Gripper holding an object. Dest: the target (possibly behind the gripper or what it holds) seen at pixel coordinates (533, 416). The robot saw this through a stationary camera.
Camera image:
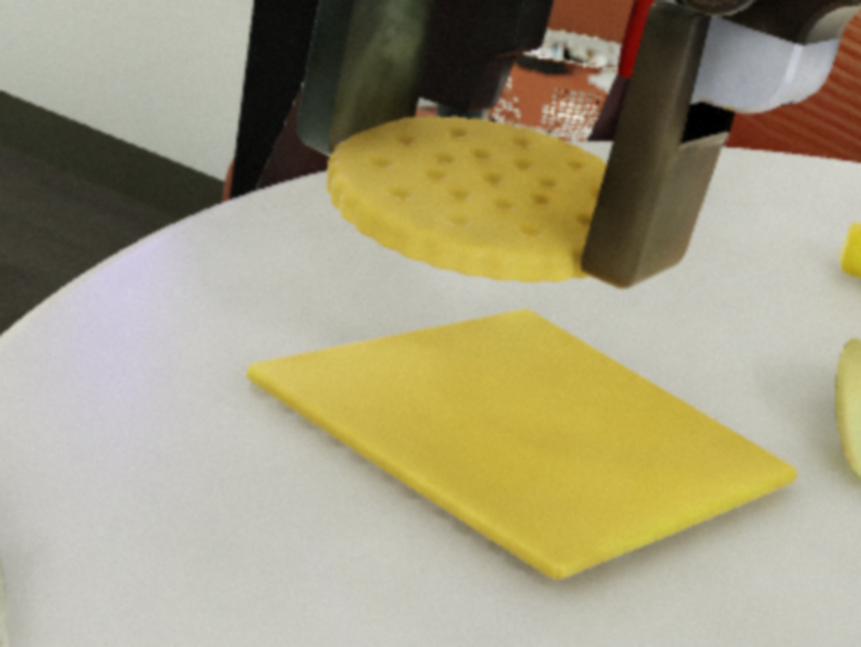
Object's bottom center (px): (486, 205)
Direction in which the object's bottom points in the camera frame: [-0.19, 0.81, 0.56]
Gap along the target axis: 31.1 mm
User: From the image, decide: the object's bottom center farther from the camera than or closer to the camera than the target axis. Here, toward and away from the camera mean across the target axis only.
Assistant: Farther
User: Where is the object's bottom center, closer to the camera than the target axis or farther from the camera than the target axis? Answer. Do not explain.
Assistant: Farther
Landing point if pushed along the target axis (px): (444, 389)
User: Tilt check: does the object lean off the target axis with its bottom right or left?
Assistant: Right
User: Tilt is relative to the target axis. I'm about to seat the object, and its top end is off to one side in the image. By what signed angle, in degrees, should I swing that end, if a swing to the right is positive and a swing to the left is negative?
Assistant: 2°
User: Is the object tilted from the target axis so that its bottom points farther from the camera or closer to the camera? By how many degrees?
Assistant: 7° farther
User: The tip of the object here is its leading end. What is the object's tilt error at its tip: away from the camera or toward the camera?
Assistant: The tip is off by 7° away from the camera.
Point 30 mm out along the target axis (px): (580, 239)
